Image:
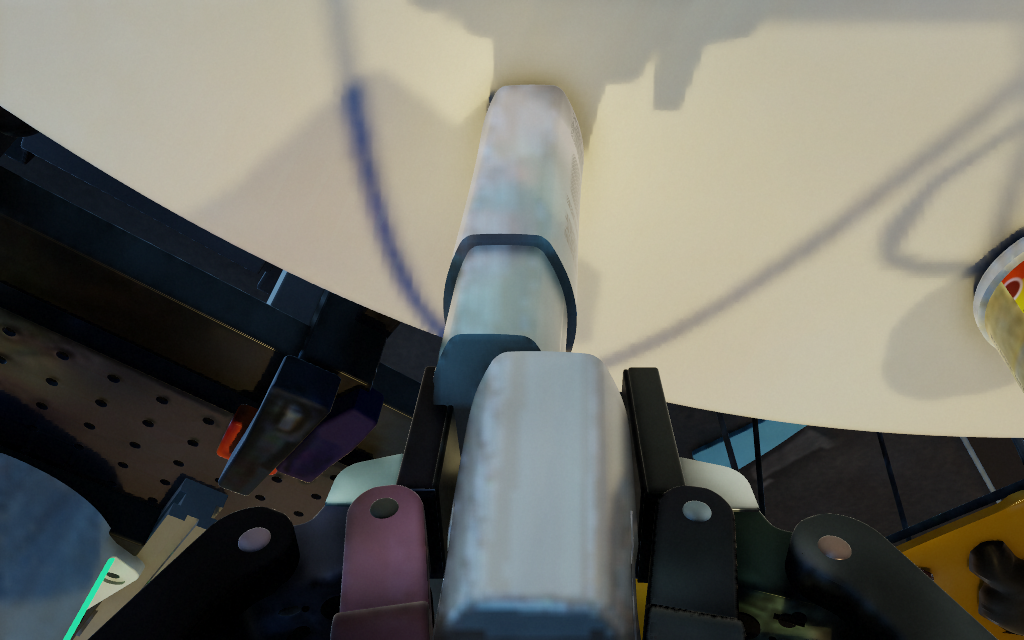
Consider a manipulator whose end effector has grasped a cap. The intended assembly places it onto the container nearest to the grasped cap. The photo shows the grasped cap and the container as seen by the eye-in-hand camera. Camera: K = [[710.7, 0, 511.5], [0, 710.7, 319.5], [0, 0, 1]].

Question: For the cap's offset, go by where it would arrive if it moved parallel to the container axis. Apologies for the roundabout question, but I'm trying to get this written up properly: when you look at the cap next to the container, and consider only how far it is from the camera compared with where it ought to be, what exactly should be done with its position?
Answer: Move it farther from the camera
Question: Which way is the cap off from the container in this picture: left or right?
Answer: right
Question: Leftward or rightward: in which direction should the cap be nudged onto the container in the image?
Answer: Leftward
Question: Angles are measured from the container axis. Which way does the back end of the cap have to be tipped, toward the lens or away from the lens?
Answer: Away from the lens
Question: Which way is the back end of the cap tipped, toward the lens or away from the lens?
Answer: Toward the lens
